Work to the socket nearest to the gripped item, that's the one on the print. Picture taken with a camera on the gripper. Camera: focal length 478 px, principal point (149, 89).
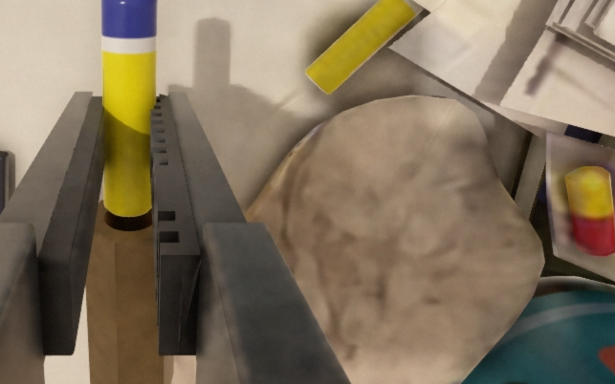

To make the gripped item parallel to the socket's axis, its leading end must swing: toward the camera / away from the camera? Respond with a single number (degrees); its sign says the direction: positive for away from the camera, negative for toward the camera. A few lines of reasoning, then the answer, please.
Leading end at (129, 206)
30 mm back along its center line: (129, 62)
If it were straight, that would be at (126, 63)
The difference has a component of 0.6 px away from the camera
At about 1.18 px/mm, that's 0.6 / 1.18 = 0.5 mm
Its rear end leans asin(0.5 / 30) = 1° that way, so its leading end points toward the camera
So: 1
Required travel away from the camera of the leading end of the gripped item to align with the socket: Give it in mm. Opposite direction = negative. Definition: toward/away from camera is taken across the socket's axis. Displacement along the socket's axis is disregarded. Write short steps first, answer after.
Leading end at (129, 206), socket at (130, 216)
Gap along the axis ≈ 3.5 mm
Pushed straight in, it lands at (129, 221)
Its miss has a component of 5.0 px toward the camera
Scale that way ≈ 2.57 px/mm
Offset = 5.0 / 2.57 = 1.9 mm
So: 1.9
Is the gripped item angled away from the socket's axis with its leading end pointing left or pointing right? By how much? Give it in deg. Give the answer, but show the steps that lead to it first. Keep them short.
Leading end at (129, 206)
30 mm back along its center line: (129, 62)
If it were straight, that would be at (126, 63)
The difference has a component of 2.4 px right
At about 5.34 px/mm, that's 2.4 / 5.34 = 0.4 mm
Its rear end leans asin(0.4 / 30) = 1° that way, so its leading end points left
So: Left, 1°
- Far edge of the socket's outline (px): (130, 203)
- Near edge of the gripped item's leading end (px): (129, 219)
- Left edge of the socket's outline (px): (103, 217)
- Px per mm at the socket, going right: 4.8
